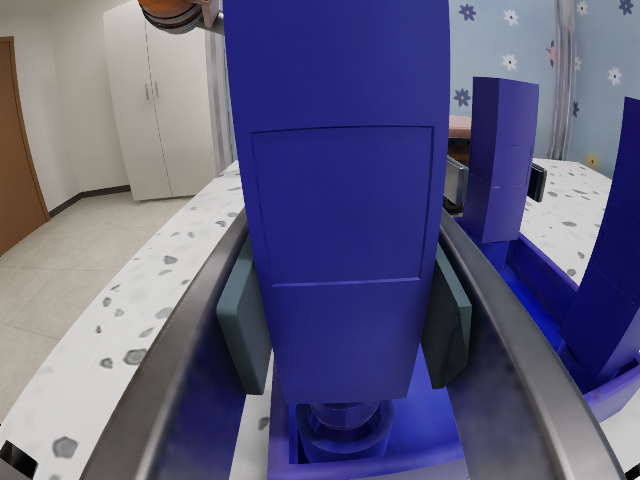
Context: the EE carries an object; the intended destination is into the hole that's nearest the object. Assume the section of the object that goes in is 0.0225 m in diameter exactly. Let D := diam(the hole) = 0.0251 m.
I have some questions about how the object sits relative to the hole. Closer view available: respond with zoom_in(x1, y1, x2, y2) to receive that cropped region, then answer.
zoom_in(160, 110, 530, 480)
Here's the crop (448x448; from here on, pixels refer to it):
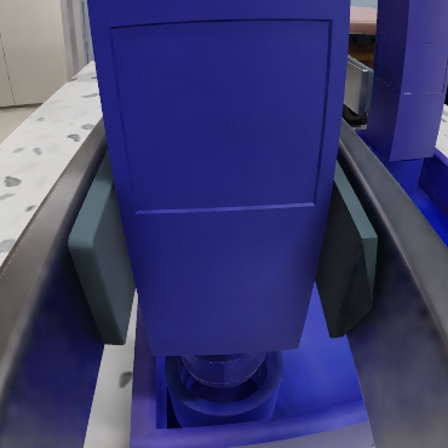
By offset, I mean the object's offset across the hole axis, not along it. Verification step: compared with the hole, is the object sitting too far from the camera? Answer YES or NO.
YES
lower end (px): [222, 357]
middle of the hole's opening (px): [223, 363]
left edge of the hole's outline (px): [177, 363]
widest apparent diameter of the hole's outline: 92 px
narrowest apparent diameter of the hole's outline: 75 px
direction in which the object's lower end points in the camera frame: [0.05, 0.88, 0.48]
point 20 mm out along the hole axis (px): [223, 321]
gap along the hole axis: 0 mm
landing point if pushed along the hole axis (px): [222, 358]
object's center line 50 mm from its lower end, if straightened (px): [218, 215]
